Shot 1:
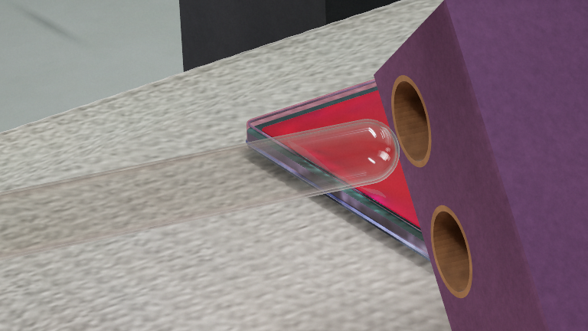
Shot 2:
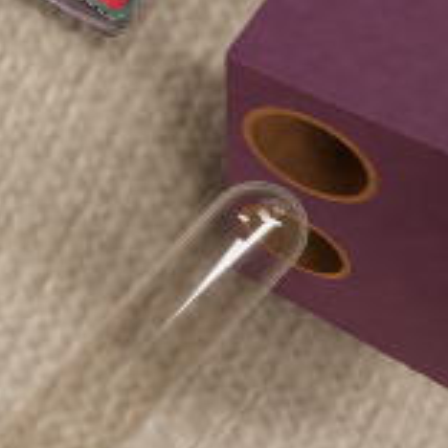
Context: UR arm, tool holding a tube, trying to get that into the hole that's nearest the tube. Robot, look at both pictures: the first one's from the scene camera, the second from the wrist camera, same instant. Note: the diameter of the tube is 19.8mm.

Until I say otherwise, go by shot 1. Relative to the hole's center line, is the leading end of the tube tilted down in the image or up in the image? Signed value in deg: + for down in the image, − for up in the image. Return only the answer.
1
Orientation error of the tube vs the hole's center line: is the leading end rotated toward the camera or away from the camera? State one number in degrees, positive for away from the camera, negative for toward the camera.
-7
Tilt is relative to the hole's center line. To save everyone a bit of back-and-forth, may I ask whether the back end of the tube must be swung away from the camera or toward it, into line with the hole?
Toward
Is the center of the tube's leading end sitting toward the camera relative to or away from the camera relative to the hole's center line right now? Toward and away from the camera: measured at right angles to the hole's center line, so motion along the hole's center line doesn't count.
Toward
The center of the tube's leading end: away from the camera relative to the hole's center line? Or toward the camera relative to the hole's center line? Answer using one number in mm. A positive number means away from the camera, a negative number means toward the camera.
-1.5
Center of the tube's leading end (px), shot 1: (397, 145)
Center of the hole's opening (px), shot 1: (411, 121)
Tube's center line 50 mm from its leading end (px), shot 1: (240, 177)
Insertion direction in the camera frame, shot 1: [0.92, -0.20, 0.33]
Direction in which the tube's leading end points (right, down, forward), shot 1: [0.96, -0.20, 0.21]
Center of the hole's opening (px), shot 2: (307, 156)
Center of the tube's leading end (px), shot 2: (287, 196)
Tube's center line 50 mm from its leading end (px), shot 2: (121, 373)
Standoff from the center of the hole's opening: 6.5 mm
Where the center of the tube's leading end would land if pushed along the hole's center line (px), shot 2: (305, 172)
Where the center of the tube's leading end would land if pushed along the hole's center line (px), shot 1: (417, 141)
